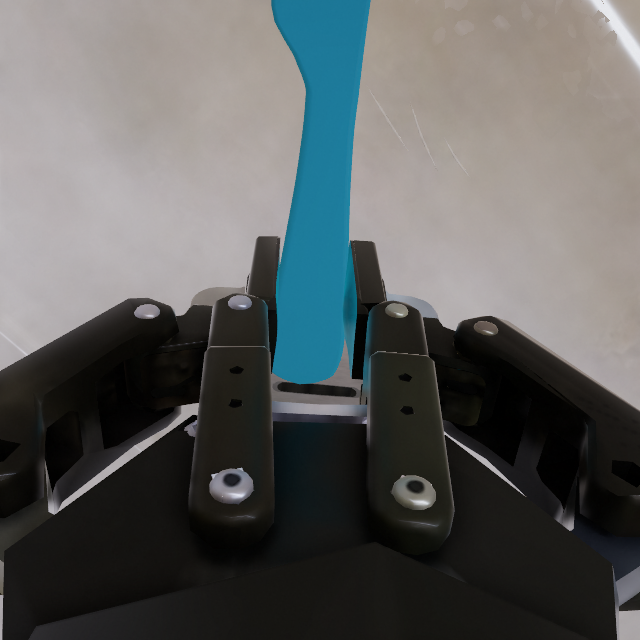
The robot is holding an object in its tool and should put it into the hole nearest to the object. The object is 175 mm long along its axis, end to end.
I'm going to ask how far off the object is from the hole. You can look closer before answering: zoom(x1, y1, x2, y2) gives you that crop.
zoom(80, 150, 470, 540)
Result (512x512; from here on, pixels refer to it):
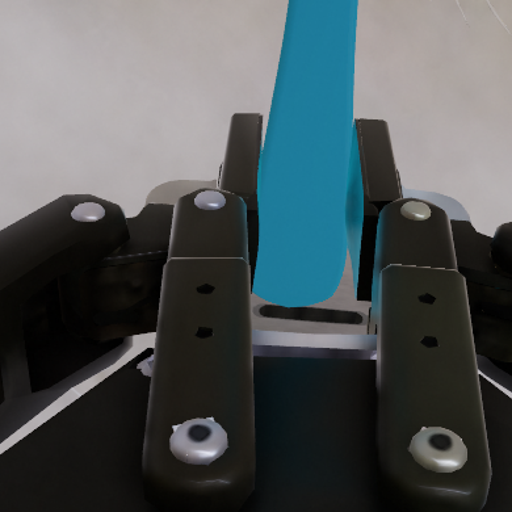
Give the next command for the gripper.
Tilt the object's tail end 14.4° farther from the camera, pivoting on its leading end. Move the object 5.6 mm right and 8.8 mm farther from the camera. Then push it straight in.
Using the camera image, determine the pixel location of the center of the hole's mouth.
[311, 314]
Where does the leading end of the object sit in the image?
[289, 302]
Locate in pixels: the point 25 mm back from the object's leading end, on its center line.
[299, 215]
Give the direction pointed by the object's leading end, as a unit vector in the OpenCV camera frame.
[-0.10, 0.83, 0.55]
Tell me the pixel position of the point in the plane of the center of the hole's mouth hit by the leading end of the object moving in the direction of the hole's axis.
[287, 327]
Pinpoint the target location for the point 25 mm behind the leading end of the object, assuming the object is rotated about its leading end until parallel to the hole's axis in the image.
[299, 203]
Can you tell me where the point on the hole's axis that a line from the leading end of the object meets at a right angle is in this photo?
[313, 289]
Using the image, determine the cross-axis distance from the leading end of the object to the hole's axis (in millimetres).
10.4
